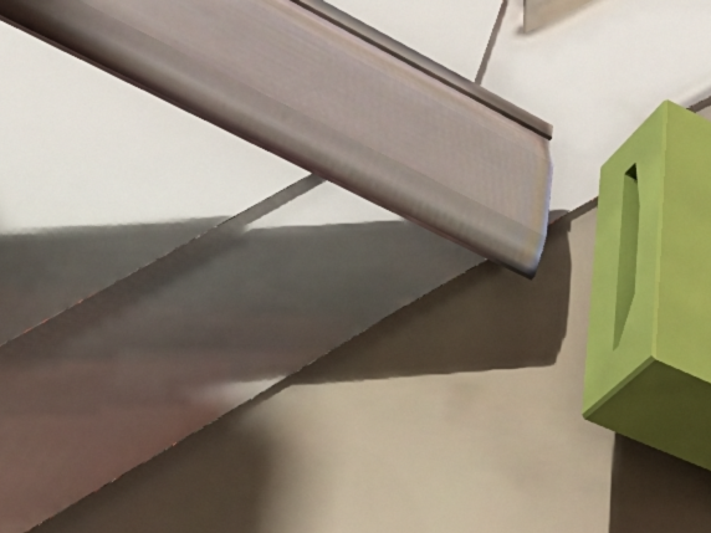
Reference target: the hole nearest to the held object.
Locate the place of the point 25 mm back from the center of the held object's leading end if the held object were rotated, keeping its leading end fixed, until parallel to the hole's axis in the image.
(403, 132)

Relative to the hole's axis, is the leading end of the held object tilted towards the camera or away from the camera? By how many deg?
2° away

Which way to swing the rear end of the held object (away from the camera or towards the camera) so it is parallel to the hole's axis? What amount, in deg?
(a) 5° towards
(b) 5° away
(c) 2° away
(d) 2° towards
c

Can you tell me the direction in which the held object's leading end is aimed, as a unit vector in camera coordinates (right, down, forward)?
[0.83, 0.35, 0.44]

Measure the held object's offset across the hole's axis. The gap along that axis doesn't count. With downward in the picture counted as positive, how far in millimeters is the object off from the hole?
-2 mm

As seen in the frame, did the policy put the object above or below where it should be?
Above

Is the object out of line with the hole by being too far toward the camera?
No

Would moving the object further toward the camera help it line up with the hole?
Yes

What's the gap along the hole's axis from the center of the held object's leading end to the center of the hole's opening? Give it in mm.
4 mm

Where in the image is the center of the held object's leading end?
(545, 198)

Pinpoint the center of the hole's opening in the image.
(628, 250)

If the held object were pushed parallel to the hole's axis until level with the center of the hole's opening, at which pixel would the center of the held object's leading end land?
(564, 207)

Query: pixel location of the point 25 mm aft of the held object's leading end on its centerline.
(408, 127)
